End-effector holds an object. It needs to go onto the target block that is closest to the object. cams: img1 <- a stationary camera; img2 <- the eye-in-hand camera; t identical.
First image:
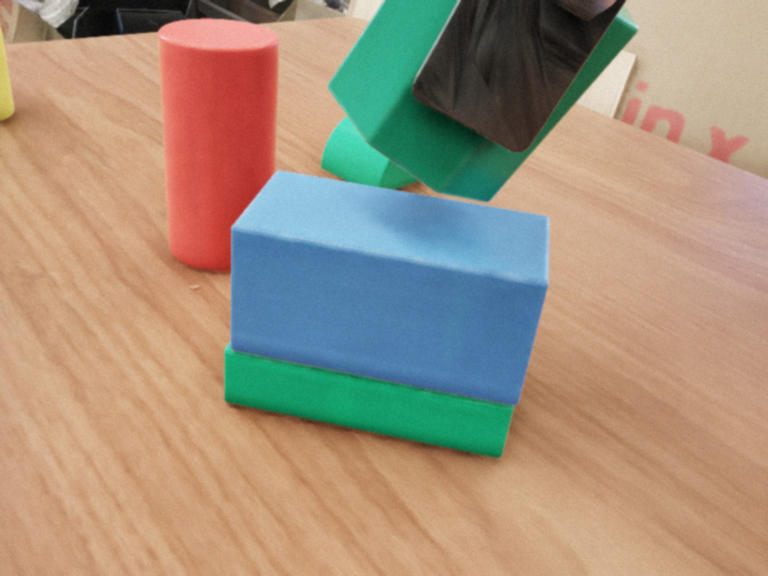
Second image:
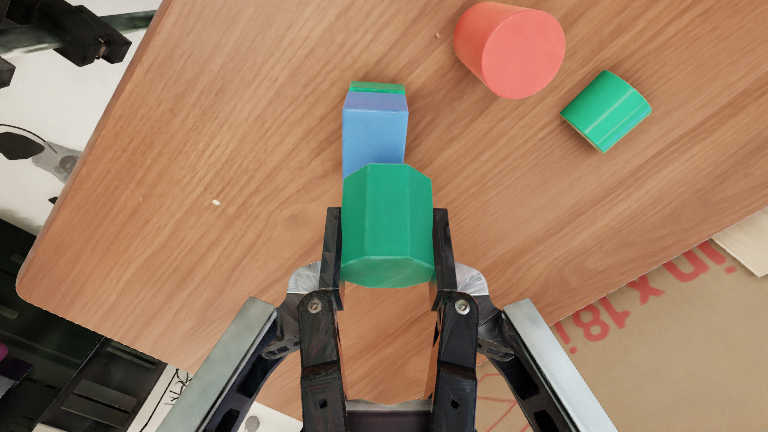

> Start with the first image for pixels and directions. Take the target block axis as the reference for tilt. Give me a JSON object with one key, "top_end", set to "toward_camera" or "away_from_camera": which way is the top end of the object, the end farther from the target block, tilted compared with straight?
{"top_end": "toward_camera"}
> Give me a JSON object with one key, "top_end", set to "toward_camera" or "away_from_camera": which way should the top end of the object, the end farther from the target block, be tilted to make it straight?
{"top_end": "away_from_camera"}
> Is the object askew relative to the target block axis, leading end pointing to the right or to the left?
Left
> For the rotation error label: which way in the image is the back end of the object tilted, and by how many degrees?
Right, 28.9°
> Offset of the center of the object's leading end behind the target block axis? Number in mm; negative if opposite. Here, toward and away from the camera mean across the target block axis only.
6.9
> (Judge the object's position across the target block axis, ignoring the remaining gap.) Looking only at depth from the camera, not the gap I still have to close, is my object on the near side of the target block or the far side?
It's on the far side.
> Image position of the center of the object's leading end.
x=413, y=133
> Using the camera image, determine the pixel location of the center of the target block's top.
x=399, y=219
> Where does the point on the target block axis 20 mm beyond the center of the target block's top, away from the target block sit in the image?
x=410, y=122
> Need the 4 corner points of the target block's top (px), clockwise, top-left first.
x=276, y=167, x=551, y=214, x=550, y=283, x=227, y=225
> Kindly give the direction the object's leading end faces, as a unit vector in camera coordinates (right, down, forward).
[-0.56, 0.67, 0.49]
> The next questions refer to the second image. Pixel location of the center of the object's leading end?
x=387, y=187
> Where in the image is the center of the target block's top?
x=372, y=171
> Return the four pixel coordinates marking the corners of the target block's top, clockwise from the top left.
x=341, y=107, x=409, y=111, x=397, y=224, x=342, y=221
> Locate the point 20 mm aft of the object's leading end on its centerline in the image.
x=387, y=228
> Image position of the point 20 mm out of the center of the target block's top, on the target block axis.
x=371, y=192
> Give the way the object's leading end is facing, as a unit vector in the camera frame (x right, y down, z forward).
[0.00, -0.89, 0.46]
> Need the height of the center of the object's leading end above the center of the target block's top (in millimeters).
15.4
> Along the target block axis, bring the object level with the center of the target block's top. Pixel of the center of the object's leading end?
x=386, y=172
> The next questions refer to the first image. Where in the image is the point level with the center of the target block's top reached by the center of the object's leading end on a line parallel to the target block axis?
x=404, y=205
